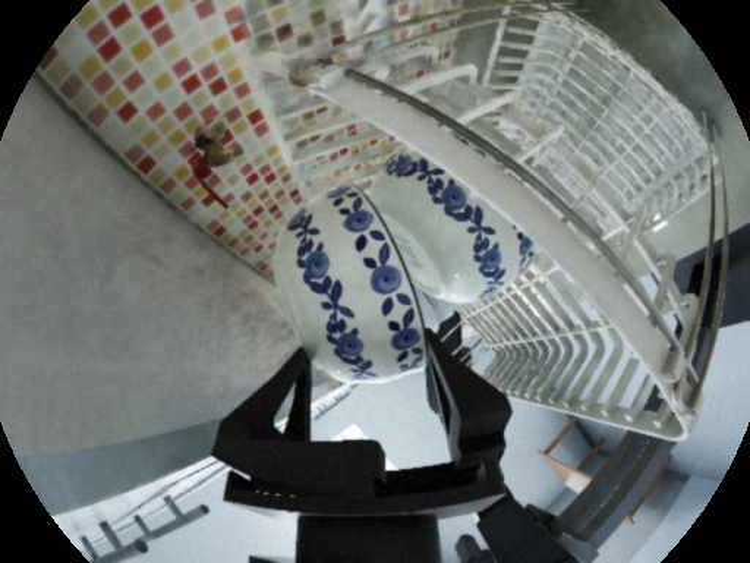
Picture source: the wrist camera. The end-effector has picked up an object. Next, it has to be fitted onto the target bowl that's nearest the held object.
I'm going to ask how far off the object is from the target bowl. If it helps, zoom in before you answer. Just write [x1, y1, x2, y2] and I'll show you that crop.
[270, 150, 580, 460]
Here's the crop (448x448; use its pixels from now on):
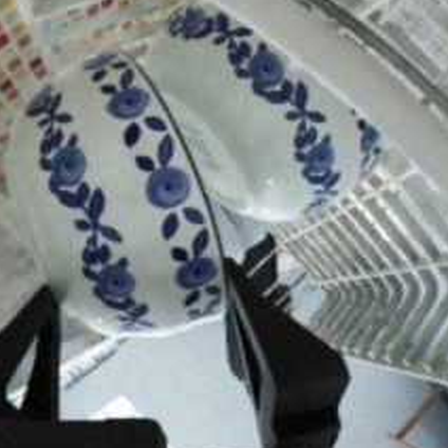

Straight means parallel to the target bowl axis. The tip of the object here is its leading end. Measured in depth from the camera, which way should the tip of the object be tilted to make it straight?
Toward the camera

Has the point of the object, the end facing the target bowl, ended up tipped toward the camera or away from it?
Away from it

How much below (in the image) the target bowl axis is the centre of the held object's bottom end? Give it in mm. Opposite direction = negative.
0.6

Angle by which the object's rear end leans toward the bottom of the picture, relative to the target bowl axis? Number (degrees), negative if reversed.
-17

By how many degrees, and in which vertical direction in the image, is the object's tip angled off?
17° down

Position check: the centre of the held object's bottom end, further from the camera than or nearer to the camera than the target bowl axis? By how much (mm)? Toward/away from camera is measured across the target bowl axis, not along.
Hard to tell from this view: probably between 14.0 mm nearer and 4.0 mm further. A closer look or another angle would help.

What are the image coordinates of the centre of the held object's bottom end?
(157, 185)

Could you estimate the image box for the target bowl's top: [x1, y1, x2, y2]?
[143, 85, 253, 216]

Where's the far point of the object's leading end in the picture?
(139, 198)

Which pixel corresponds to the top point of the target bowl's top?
(143, 91)

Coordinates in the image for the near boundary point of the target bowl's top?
(217, 135)

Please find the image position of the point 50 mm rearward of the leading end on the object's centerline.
(70, 221)

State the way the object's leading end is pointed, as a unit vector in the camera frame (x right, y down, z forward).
[0.91, -0.37, 0.18]

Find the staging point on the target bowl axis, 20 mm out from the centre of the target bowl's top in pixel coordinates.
(168, 175)

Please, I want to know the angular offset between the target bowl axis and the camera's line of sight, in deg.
74 degrees

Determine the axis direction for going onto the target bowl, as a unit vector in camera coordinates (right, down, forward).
[0.77, -0.63, 0.14]

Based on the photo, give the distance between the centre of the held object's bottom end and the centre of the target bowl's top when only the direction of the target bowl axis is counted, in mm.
28.1 mm

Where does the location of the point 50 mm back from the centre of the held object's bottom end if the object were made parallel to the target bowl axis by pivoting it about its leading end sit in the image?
(85, 245)

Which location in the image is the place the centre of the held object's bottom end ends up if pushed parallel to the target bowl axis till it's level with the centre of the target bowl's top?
(196, 153)
